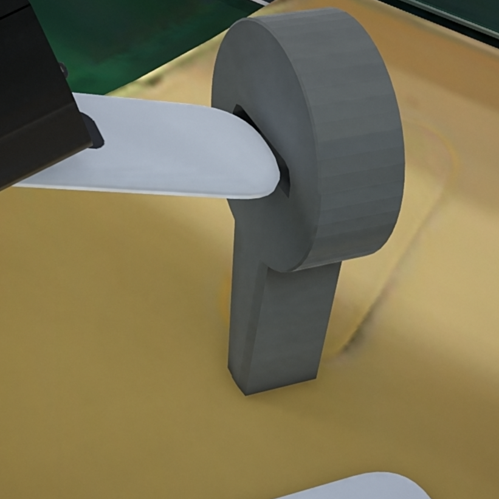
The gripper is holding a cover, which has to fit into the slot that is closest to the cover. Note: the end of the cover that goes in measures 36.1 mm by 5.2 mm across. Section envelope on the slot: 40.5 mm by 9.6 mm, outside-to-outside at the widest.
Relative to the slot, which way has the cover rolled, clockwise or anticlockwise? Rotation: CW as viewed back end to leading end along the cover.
Clockwise
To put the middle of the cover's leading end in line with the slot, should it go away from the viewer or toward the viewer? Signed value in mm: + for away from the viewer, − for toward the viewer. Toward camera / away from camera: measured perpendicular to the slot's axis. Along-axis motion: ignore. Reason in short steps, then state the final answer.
Leading end at x=269, y=153, slot at x=260, y=146
Gap along the axis ≈ 1.4 mm
Pushed straight in, it lands at x=274, y=152
Its miss has a component of 12.3 px toward the viewer
Scale that way ≈ 1.39 px/mm
Offset = 12.3 / 1.39 = 8.8 mm
Final answer: 8.8
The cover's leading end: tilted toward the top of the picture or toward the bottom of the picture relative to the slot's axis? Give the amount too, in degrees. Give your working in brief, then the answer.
Leading end at x=269, y=153
50 mm back along its center line: x=110, y=140
If it were straight, that would be at x=102, y=181
The difference has a component of 38.7 px toward the top of the picture
At about 3.75 px/mm, that's 38.7 / 3.75 = 10.3 mm
Its back end leans asin(10.3 / 50) = 12° that way, so its leading end points toward the bottom of the picture
Final answer: Down, 12 degrees
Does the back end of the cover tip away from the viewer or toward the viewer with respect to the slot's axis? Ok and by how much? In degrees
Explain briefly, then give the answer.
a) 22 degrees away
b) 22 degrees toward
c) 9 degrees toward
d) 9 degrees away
If it were straight, the cover would be seen about 66° from end-on
It's seen about 57° from end-on
Its back end leans 66 - 57 = 9° toward the viewer, so its leading end points away from the viewer
Final answer: c
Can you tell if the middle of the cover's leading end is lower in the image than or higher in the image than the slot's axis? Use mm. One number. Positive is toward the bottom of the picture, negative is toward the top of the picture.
2.3
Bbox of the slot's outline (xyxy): [232, 104, 290, 196]
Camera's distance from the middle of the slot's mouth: 40.6 cm
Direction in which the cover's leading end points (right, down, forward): [0.84, 0.04, 0.54]
